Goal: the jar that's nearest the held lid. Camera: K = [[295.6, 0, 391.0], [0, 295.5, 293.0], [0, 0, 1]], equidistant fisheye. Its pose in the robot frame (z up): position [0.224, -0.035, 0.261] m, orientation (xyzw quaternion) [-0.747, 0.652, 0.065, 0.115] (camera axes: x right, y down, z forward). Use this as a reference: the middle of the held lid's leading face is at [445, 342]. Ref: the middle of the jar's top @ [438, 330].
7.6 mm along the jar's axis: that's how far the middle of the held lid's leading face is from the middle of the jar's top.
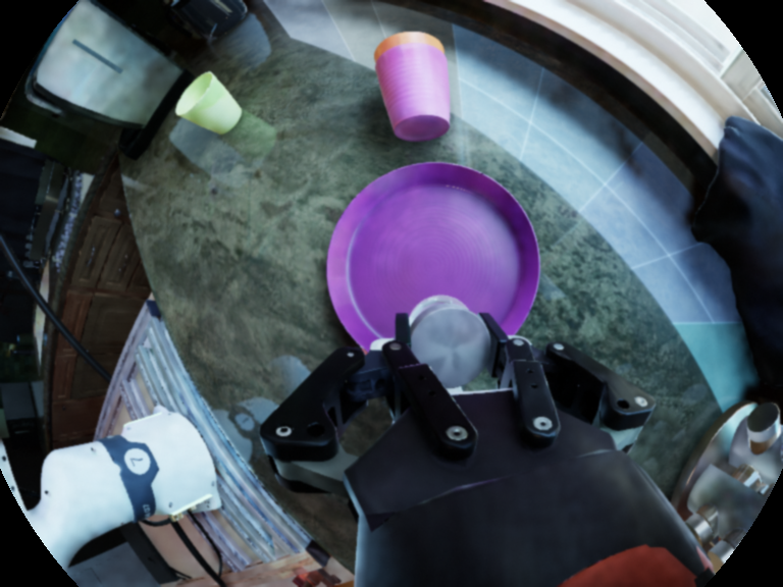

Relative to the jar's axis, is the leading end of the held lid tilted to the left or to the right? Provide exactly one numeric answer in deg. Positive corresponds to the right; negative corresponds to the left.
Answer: -13.8
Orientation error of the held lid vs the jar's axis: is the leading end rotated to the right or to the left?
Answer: left
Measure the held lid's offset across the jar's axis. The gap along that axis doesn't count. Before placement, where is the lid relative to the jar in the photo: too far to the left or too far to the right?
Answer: It's too far to the right.
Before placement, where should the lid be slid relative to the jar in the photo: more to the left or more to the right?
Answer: It should be slid more to the left.
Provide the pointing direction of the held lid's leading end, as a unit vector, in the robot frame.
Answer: [0.14, 0.26, -0.95]
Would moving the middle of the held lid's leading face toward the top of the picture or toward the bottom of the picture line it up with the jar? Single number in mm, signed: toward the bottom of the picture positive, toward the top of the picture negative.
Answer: -6
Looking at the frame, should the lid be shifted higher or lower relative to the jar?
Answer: Higher
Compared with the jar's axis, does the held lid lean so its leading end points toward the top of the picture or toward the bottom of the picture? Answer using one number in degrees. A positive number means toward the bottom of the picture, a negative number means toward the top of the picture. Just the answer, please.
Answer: -10.1
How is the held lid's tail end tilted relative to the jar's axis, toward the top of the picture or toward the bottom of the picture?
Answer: down
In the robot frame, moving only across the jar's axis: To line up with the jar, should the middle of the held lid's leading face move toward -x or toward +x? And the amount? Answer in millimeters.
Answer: 5 mm +x
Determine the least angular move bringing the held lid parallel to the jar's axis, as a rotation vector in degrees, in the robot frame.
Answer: [-15, 8, 0]
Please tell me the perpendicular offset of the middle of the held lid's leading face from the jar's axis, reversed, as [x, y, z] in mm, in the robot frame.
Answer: [5.4, 5.4, 0.0]
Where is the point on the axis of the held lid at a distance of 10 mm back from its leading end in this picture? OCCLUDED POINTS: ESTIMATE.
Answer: [448, 347]
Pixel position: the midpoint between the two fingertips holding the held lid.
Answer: [441, 328]
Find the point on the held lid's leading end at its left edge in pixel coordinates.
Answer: [406, 344]
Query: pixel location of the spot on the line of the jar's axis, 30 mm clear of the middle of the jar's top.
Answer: [432, 332]
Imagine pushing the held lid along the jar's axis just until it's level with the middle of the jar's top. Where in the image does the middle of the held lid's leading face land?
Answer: [446, 341]
